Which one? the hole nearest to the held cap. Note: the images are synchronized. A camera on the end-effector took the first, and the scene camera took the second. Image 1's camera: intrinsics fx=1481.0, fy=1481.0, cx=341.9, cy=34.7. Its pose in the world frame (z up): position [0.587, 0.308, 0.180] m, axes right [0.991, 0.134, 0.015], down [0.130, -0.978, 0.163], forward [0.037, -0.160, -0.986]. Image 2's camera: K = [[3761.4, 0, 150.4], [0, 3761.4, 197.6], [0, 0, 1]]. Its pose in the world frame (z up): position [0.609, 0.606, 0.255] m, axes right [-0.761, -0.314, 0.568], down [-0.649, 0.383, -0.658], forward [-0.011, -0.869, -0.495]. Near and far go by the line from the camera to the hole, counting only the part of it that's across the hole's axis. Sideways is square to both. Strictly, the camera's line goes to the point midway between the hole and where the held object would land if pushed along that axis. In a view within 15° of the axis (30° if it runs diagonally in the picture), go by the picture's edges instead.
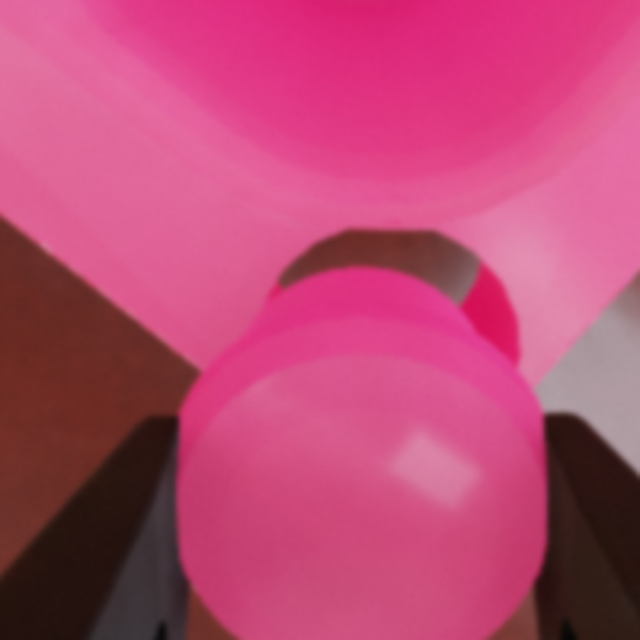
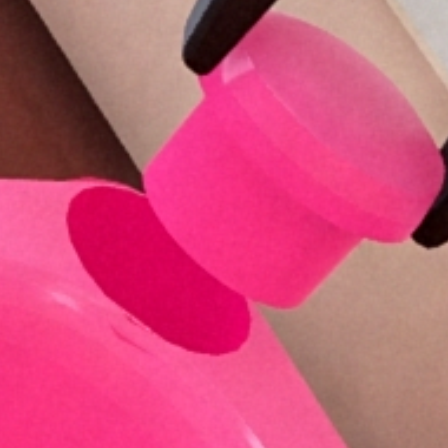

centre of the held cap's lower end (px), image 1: (360, 385)
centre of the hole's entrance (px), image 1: (388, 347)
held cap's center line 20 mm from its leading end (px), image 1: (361, 522)
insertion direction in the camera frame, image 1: [-0.02, -0.16, 0.99]
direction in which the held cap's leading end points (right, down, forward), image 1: [0.01, -0.27, 0.96]
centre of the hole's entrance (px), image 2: (158, 270)
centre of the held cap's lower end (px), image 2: (226, 232)
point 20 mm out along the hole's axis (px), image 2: (267, 146)
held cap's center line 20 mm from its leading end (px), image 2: (343, 100)
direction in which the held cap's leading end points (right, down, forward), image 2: [-0.60, 0.69, 0.40]
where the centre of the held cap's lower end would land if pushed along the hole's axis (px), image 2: (179, 285)
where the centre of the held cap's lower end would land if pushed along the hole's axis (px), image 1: (357, 347)
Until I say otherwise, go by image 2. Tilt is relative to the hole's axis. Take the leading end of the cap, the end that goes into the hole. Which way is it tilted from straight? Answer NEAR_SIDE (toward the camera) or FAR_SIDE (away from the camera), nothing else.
NEAR_SIDE
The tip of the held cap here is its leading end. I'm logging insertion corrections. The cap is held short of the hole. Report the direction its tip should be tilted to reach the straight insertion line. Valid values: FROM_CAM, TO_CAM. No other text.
FROM_CAM
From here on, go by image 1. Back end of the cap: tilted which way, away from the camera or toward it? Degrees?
Away from the camera, 6°
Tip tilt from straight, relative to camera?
6° toward the camera.
